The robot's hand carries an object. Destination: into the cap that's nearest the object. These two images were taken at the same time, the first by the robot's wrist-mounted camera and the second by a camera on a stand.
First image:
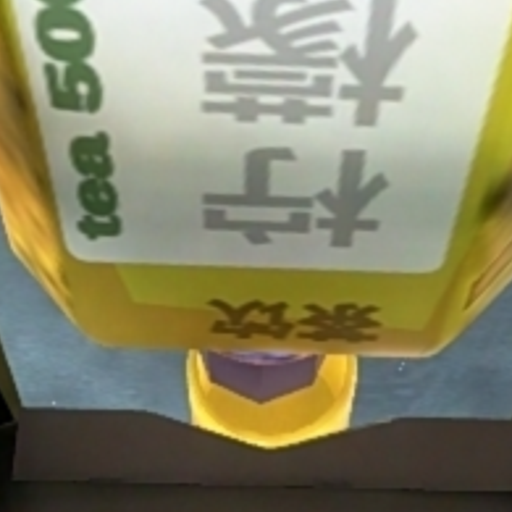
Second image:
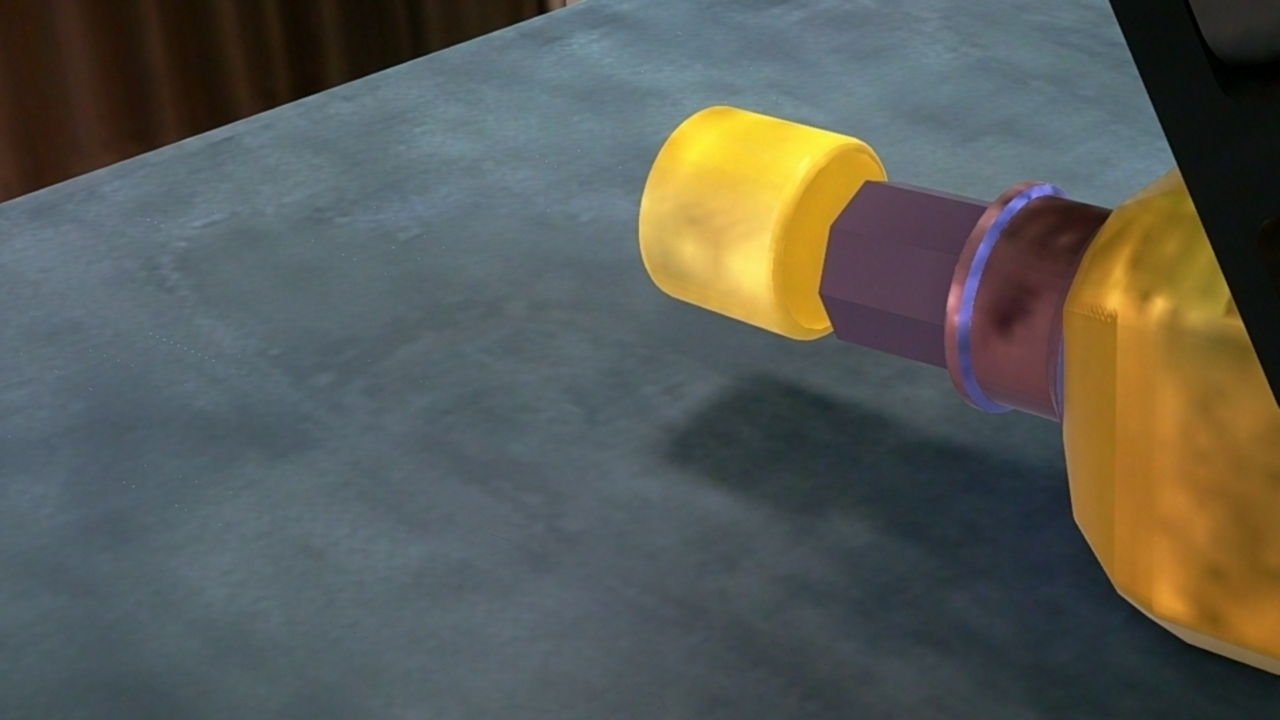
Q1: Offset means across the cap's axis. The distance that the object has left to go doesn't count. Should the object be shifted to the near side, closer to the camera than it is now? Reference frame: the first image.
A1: Yes
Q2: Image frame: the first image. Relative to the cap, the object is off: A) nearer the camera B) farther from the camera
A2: B
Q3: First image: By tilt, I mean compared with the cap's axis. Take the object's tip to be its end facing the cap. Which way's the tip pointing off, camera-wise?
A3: Away from the camera.
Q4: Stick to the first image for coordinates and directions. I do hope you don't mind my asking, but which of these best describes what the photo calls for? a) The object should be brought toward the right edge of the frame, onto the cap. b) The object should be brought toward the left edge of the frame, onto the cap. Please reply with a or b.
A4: a
